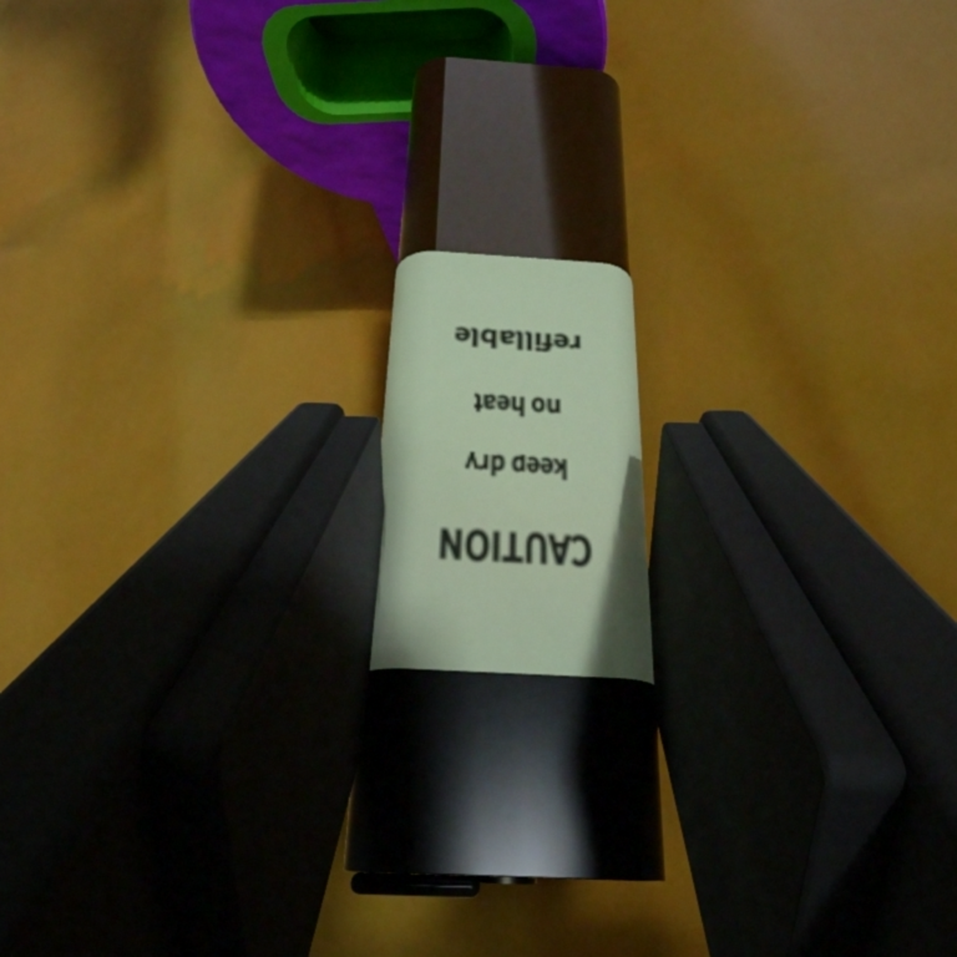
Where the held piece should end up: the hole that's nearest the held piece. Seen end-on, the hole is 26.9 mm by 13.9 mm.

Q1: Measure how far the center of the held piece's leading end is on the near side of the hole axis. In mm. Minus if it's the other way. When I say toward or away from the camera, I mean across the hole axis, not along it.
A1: 1
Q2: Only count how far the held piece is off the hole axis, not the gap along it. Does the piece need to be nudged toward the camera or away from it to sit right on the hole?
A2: Away from it
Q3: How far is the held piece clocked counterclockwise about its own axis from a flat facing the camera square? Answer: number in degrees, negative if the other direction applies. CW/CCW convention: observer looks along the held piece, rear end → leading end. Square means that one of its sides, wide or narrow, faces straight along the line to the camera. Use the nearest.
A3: -6
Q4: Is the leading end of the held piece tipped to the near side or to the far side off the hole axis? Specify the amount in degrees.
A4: 1 degree to the near side
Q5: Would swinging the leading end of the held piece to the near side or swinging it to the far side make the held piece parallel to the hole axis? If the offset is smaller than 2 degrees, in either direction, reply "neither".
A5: neither
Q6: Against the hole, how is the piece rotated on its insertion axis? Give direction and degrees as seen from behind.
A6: Clockwise 8°
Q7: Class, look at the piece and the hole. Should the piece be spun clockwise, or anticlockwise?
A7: anticlockwise
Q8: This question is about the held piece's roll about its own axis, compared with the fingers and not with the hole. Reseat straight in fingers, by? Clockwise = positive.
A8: -6°
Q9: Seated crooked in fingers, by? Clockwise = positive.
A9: +6°
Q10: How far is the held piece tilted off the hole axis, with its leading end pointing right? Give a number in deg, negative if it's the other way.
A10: 1
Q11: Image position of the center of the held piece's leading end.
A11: (515, 102)
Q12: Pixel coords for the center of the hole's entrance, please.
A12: (401, 64)
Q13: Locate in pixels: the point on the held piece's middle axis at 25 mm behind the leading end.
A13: (513, 276)
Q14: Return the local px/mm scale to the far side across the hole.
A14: 7.2
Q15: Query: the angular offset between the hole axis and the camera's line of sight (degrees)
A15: 39
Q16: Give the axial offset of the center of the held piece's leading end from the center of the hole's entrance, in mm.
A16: 6
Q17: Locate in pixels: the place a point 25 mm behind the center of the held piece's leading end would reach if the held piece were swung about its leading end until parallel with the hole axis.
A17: (518, 274)
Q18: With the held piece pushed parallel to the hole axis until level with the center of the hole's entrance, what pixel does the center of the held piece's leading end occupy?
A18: (515, 64)
